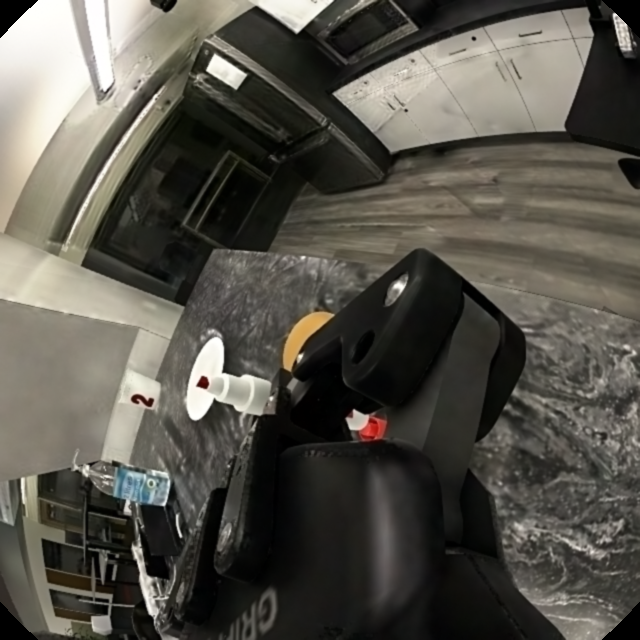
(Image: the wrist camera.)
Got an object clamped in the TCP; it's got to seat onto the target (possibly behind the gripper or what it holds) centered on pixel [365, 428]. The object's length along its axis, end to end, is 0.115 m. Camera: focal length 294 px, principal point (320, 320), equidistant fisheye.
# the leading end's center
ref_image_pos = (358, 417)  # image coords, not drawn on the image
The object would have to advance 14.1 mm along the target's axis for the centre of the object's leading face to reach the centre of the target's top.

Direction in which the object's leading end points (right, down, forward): [0.64, 0.35, 0.68]
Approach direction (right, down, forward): [0.71, 0.37, 0.59]
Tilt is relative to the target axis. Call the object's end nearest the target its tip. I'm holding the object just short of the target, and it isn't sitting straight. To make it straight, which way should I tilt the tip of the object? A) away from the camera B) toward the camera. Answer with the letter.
B
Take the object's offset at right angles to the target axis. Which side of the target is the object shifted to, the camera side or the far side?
The camera side, 3.7 mm.
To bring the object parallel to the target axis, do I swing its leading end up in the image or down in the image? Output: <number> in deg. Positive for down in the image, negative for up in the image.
2
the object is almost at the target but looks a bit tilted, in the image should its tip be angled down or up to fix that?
its tip should be angled down.
